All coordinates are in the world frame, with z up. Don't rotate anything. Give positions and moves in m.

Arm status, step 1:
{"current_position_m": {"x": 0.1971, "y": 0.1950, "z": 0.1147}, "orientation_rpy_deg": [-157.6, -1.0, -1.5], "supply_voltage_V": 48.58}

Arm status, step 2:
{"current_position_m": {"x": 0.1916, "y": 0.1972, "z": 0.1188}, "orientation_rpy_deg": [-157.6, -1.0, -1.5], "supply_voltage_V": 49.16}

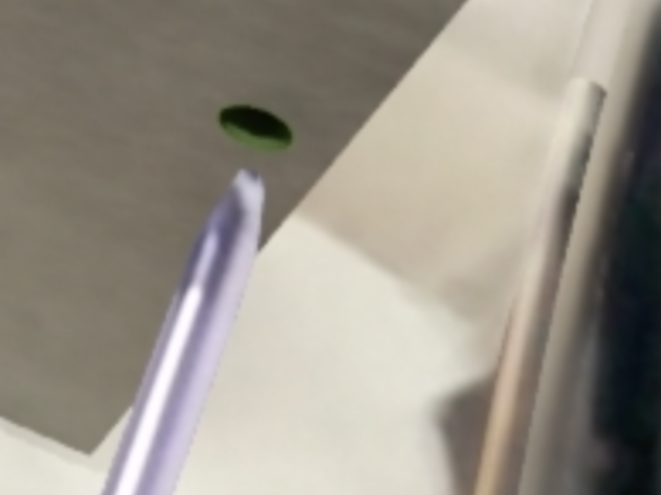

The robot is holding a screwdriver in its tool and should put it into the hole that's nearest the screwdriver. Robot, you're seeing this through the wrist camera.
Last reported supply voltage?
49.16 V
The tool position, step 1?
{"x": 0.1971, "y": 0.1950, "z": 0.1147}
